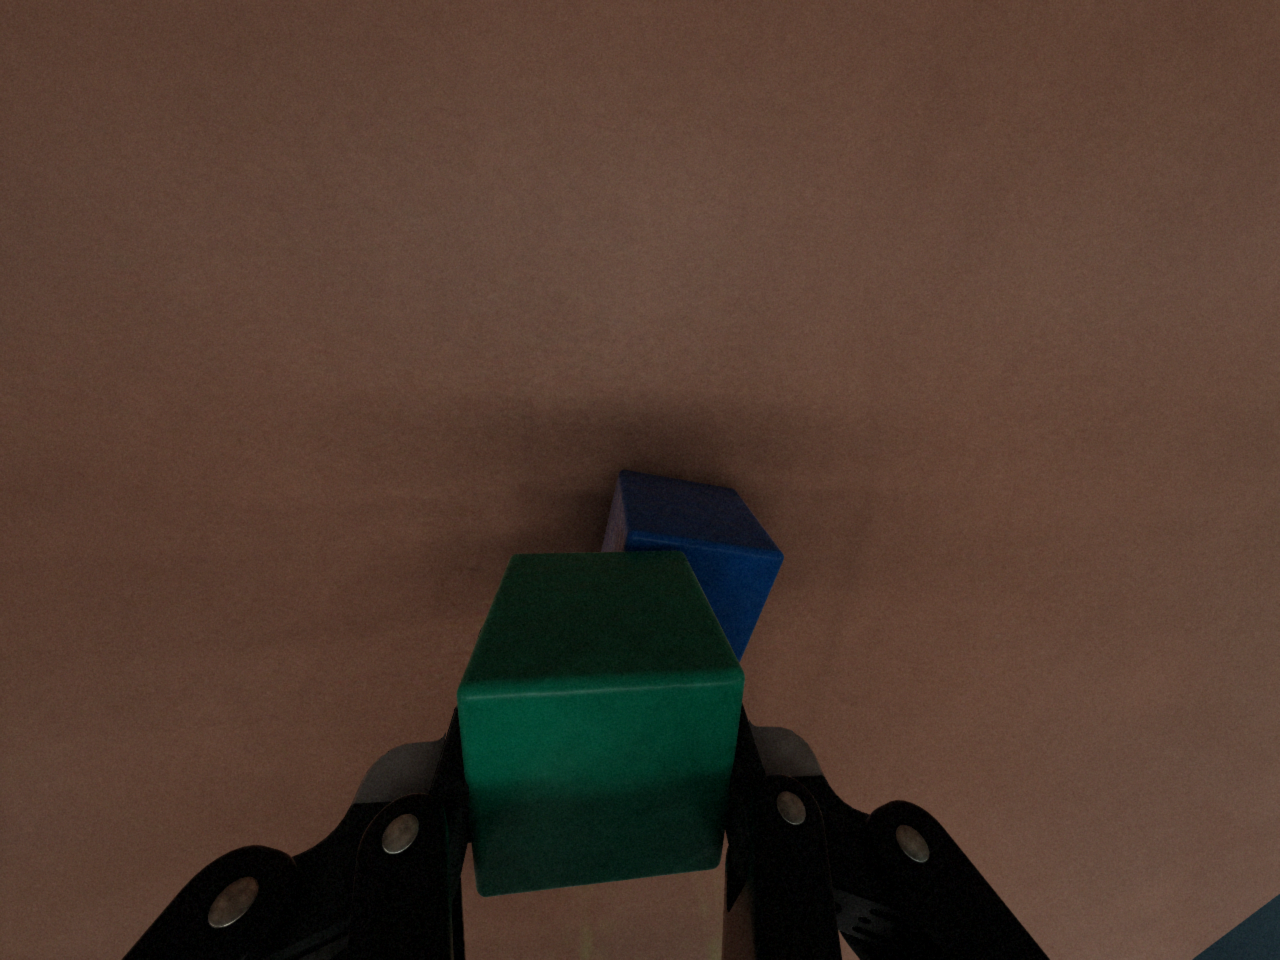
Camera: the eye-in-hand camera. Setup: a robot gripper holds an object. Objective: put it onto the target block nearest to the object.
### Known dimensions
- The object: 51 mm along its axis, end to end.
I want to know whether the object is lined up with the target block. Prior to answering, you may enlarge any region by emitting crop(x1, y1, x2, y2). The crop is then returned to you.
crop(240, 350, 850, 960)
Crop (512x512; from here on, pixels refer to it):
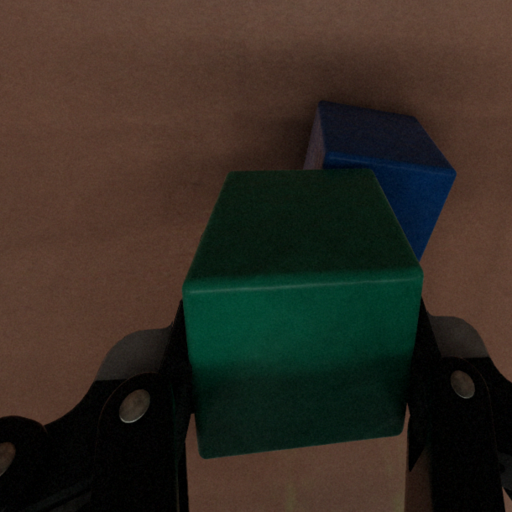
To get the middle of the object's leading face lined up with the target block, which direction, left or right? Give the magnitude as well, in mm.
29 mm right
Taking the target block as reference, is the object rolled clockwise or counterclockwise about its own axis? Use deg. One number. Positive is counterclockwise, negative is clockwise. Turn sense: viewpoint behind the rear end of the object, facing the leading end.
9.9
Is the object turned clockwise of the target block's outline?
No.
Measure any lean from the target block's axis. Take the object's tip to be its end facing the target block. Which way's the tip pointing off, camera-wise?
Away from the camera.
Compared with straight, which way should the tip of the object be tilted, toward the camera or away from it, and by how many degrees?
Toward the camera, 7.2°
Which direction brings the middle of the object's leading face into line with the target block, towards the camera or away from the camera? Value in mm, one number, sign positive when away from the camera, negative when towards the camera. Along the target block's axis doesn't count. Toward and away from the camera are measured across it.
4
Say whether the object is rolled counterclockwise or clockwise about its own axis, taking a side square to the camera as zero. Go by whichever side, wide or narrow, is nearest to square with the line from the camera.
Clockwise
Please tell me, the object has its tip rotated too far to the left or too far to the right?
Too far to the left.
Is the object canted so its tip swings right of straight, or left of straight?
Left
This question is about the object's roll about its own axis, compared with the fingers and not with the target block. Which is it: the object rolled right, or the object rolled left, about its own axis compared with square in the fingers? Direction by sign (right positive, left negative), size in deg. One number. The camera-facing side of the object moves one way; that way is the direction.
-2.5
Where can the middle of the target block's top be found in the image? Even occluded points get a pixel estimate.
(377,217)
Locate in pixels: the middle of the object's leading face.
(300,230)
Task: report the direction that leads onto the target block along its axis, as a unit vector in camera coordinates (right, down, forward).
[-0.10, -0.40, 0.91]
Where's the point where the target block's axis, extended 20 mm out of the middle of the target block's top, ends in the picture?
(390,260)
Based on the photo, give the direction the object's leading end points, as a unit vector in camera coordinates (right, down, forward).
[-0.12, -0.28, 0.95]
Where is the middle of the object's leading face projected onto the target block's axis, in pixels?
(379,225)
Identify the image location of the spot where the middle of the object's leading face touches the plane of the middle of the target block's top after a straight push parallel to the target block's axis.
(300,222)
